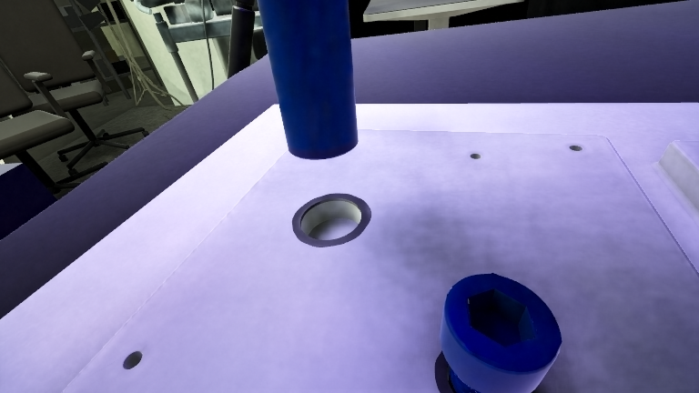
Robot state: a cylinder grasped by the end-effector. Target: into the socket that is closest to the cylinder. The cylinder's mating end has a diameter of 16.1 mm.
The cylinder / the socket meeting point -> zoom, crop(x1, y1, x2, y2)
crop(180, 0, 530, 350)
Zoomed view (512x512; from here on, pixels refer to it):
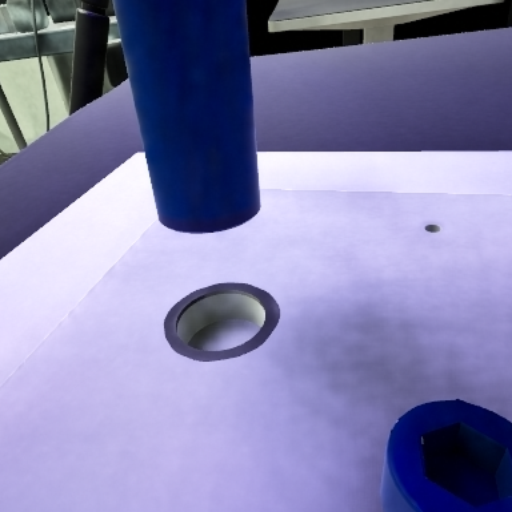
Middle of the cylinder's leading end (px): (210, 212)
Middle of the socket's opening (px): (220, 318)
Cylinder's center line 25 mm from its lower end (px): (183, 28)
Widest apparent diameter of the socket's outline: 90 px
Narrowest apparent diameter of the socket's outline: 59 px
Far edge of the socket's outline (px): (215, 291)
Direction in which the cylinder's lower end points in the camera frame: [0.09, 0.84, 0.54]
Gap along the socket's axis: 22 mm
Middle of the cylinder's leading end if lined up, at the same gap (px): (196, 213)
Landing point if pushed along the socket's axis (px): (231, 318)
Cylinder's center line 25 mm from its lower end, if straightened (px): (173, 31)
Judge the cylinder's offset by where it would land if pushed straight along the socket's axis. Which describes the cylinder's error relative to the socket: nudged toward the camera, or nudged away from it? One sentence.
It's nudged toward the camera.
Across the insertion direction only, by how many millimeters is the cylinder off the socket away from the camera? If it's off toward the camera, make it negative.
-1 mm
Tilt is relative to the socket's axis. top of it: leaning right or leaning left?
right
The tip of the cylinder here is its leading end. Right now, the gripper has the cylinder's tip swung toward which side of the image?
Left
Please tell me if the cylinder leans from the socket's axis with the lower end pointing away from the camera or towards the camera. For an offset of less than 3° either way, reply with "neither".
Towards
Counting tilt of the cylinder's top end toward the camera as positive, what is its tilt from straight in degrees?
-5°
